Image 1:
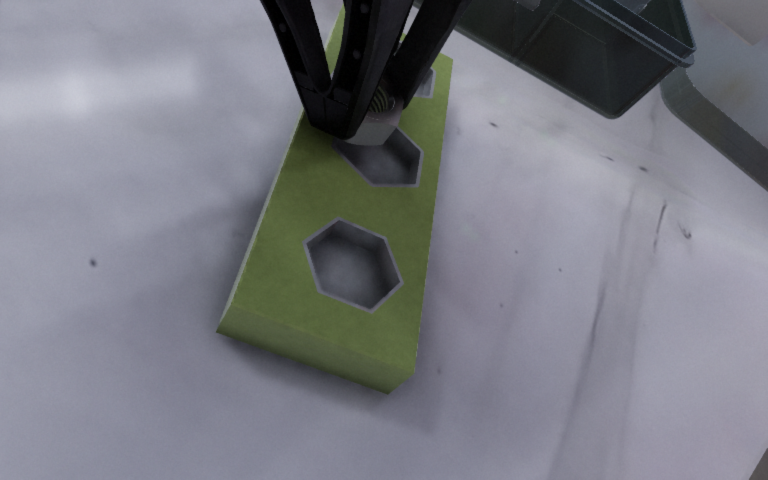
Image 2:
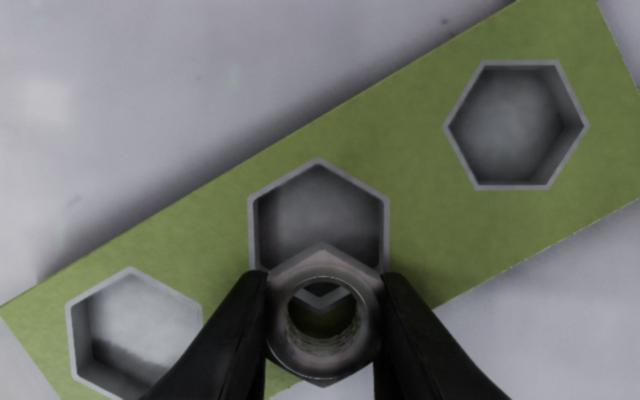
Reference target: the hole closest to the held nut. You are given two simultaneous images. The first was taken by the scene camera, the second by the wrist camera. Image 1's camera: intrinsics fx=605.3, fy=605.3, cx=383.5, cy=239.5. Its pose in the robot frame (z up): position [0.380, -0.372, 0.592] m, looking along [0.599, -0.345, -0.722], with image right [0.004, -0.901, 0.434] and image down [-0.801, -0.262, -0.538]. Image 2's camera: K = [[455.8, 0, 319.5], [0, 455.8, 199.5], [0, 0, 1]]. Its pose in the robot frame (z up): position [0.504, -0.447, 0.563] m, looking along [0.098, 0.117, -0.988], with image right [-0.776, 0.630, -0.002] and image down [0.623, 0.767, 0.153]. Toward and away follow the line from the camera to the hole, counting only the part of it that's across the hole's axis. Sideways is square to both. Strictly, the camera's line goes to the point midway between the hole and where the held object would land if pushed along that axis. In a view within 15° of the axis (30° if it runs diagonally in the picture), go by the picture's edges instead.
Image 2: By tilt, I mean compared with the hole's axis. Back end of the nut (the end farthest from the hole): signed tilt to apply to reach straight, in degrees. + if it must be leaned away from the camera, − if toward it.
4.6°
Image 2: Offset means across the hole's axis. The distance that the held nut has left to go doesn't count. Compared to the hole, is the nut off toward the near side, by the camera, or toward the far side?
Toward the far side, 13.4 mm.
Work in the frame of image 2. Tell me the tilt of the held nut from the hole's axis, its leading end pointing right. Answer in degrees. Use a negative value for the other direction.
-0.9
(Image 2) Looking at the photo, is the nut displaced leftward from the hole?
No
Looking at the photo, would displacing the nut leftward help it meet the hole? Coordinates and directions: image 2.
Yes
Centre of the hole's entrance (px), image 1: [379, 149]
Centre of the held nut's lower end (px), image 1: [352, 115]
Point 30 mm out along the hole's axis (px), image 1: [425, 80]
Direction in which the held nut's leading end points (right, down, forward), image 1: [-0.48, 0.47, 0.74]
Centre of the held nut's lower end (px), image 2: [321, 302]
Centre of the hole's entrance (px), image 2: [318, 238]
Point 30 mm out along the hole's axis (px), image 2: [317, 286]
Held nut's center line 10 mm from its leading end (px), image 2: [322, 318]
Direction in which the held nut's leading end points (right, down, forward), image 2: [-0.01, -0.07, 1.00]
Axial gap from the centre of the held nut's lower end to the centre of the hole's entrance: 0.24 cm
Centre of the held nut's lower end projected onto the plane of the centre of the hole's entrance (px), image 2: [321, 298]
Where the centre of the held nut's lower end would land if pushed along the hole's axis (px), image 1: [349, 121]
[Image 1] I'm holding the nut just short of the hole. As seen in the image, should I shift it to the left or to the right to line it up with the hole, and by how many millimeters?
To the right, 12.9 mm
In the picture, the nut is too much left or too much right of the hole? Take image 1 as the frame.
Too much left
